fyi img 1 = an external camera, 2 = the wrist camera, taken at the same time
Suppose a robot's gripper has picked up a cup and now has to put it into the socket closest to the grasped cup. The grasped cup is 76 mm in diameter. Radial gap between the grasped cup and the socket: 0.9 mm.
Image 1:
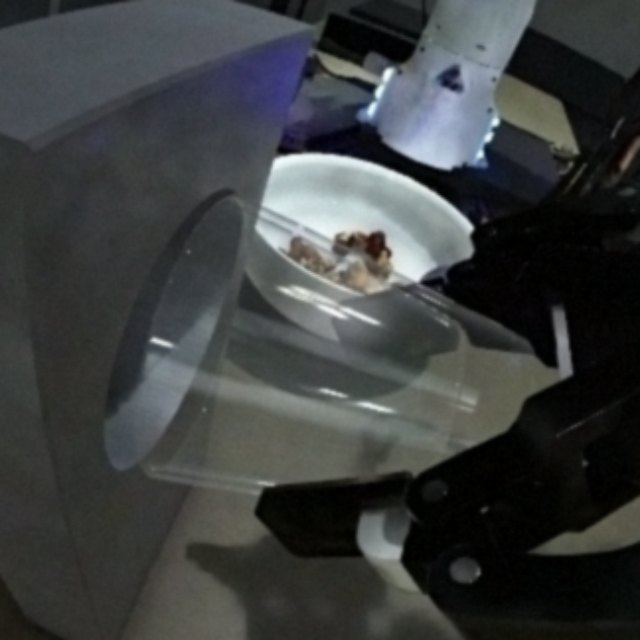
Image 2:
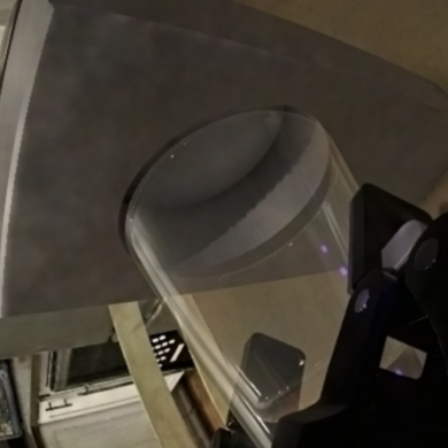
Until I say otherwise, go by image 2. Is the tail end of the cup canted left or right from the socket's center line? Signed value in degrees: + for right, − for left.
-1
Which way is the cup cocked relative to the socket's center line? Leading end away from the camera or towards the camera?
away
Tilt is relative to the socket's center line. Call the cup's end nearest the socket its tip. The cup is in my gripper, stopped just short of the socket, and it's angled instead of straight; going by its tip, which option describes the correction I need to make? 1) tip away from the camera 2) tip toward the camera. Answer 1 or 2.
2
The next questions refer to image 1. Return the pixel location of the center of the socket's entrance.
[179, 331]
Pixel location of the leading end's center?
[197, 336]
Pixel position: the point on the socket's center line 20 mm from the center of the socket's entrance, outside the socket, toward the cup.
[248, 360]
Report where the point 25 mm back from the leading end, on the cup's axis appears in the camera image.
[286, 365]
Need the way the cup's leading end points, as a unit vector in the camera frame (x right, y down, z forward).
[-0.95, -0.29, -0.12]
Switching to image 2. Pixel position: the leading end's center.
[237, 207]
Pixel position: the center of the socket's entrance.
[230, 199]
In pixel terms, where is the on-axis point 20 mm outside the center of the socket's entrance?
[257, 244]
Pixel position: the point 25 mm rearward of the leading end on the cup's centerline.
[270, 265]
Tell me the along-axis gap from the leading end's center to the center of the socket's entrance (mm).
5
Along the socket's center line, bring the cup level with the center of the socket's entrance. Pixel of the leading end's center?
[231, 197]
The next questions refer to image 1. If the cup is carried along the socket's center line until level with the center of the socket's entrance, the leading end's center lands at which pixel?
[181, 329]
